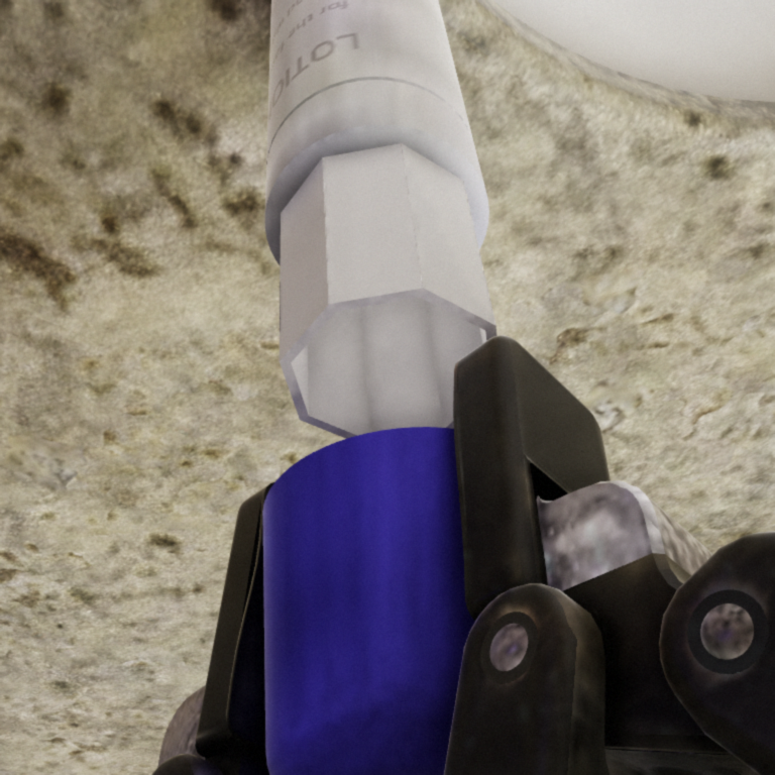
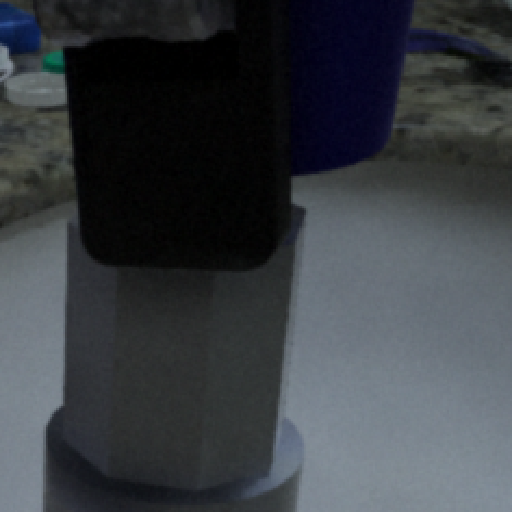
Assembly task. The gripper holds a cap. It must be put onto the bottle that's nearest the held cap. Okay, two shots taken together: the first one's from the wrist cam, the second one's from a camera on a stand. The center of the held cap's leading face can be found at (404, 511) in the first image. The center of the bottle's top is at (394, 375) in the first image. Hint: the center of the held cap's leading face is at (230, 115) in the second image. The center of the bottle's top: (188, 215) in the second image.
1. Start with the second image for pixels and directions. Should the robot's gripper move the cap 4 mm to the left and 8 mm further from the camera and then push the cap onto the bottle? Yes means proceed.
No. Tilt the cap's rear end 3° to the left and 4° further from the camera, pivoting on its leading end. Then make that move, and slide it straight on.
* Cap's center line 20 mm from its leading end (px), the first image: (420, 660)
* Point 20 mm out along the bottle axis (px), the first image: (407, 495)
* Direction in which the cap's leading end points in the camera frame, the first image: [-0.08, -0.77, 0.63]
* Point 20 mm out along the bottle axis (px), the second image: (198, 61)
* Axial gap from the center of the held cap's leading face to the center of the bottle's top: 16 mm
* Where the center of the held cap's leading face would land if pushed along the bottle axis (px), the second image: (221, 239)
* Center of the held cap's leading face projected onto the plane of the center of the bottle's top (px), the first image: (394, 420)
